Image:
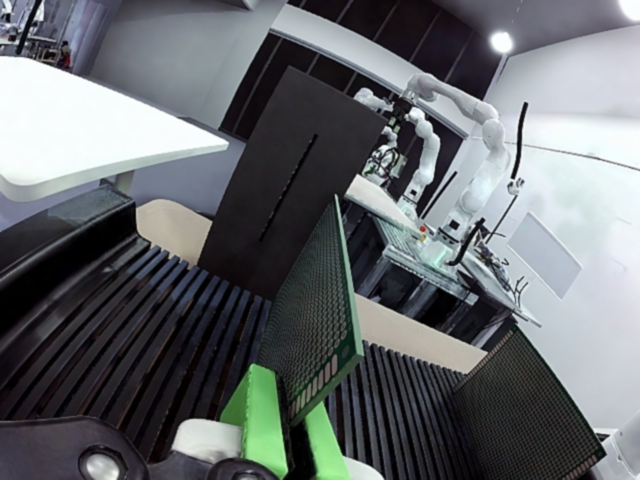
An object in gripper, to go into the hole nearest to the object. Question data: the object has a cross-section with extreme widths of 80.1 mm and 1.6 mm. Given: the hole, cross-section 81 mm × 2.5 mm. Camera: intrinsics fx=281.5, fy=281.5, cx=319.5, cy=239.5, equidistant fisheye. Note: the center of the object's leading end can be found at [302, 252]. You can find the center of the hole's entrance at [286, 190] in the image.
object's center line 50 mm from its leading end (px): [294, 298]
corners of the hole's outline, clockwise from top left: [314, 133], [318, 135], [261, 242], [258, 240]
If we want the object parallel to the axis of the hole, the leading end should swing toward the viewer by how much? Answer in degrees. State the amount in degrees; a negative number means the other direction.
1
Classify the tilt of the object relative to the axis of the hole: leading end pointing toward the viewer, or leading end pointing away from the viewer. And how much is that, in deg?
away, 1°
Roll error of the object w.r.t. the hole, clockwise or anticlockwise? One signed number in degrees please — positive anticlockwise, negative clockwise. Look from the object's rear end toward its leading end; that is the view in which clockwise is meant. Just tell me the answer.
0
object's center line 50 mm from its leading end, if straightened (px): [295, 299]
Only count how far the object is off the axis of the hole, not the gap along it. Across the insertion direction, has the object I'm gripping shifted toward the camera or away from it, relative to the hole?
It has shifted away from the camera.
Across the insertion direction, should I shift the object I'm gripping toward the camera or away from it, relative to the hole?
I should shift it toward the camera.
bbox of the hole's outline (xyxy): [258, 133, 318, 242]
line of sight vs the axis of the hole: 14°
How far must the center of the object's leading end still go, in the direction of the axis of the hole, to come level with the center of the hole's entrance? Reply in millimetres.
Unclear when looking along the axis: about 15 to 34 mm. A look from the side would settle it.
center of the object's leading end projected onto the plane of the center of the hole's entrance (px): [304, 237]
